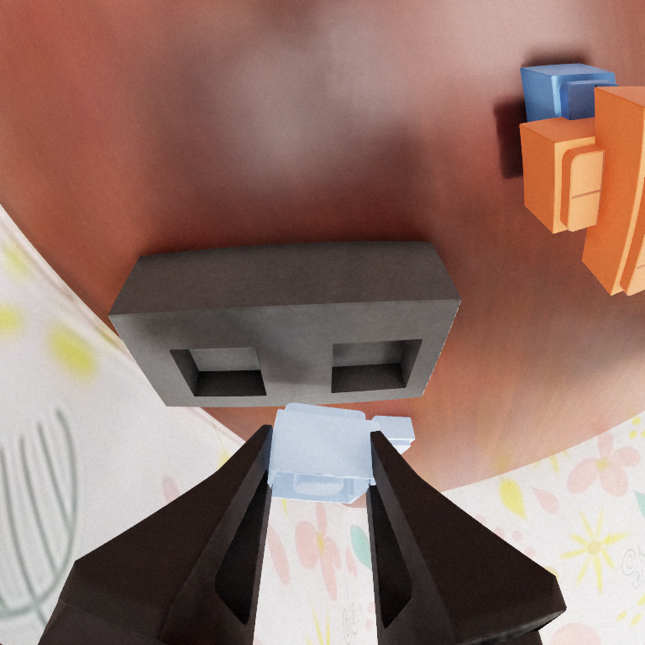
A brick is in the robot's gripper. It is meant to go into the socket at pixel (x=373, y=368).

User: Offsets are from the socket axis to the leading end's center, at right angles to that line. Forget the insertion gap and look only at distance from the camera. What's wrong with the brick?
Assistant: Too close to the camera.
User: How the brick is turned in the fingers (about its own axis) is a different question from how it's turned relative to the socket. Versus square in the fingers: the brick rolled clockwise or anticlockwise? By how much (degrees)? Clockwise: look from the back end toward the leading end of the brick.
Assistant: clockwise, 12.9°
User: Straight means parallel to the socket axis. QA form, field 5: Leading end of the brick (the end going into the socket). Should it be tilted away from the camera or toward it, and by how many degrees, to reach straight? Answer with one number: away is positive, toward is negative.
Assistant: -1.6°
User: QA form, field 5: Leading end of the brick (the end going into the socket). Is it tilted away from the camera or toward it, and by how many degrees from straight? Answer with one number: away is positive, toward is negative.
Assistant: 1.6°
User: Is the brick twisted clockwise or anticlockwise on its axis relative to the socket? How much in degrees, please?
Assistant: clockwise, 12.9°
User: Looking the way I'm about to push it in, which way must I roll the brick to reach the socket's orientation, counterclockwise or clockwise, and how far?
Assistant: Counterclockwise, 12.9°.
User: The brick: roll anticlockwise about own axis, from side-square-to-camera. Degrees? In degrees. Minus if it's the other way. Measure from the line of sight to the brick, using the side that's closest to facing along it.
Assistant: -11.8
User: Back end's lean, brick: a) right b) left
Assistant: b
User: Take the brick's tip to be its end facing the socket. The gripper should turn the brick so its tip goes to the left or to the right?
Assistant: So the tip goes to the left.
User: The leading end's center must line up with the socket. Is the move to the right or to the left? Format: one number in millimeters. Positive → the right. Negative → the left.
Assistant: 22.8
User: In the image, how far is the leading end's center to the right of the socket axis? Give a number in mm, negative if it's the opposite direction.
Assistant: -22.8
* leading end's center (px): (319, 424)
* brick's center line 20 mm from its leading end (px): (318, 478)
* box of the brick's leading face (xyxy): [277, 400, 368, 442]
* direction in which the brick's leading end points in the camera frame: [0.02, -0.71, 0.71]
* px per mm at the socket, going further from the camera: 1.4
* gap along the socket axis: 25.0 mm
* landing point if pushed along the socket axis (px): (315, 367)
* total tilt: 4.6°
